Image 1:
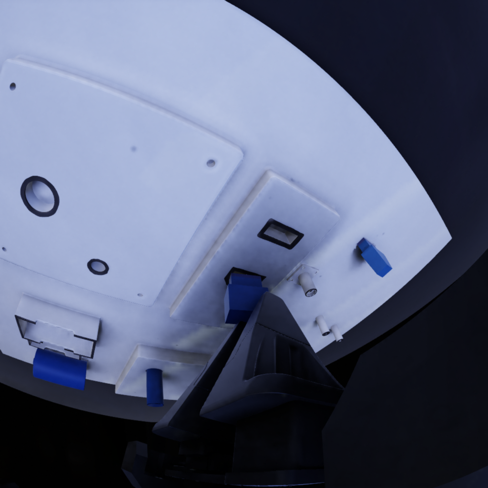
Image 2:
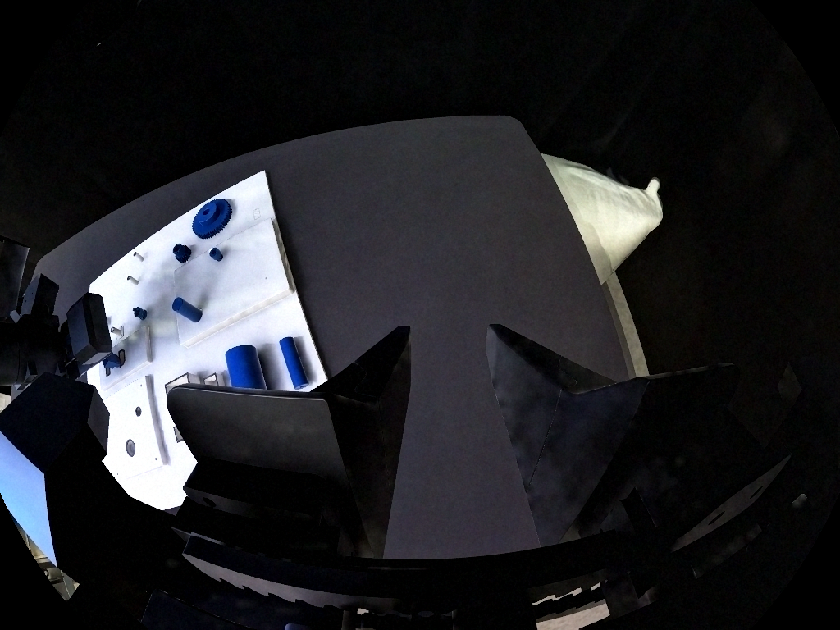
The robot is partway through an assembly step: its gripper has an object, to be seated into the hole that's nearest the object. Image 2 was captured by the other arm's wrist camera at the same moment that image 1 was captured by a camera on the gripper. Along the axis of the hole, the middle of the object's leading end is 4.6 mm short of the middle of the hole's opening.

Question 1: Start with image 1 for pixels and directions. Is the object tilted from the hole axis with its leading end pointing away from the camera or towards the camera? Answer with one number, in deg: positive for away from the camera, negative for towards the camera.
+4
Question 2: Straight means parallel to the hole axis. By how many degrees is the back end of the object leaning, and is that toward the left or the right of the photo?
6°, toward the left.
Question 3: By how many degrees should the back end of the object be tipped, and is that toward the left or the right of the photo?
6°, toward the right.
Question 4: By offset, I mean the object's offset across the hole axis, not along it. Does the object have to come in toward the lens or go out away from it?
out
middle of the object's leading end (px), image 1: (244, 279)
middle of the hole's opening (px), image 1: (243, 280)
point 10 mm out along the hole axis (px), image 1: (246, 293)
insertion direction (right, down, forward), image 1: [-0.19, -0.66, 0.73]
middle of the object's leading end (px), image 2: (117, 360)
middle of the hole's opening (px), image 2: (121, 357)
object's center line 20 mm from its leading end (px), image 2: (107, 358)
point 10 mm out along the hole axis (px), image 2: (116, 355)
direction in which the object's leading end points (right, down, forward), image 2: [-0.06, 0.24, 0.97]
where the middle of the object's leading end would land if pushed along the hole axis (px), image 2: (119, 361)
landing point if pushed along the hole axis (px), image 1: (242, 273)
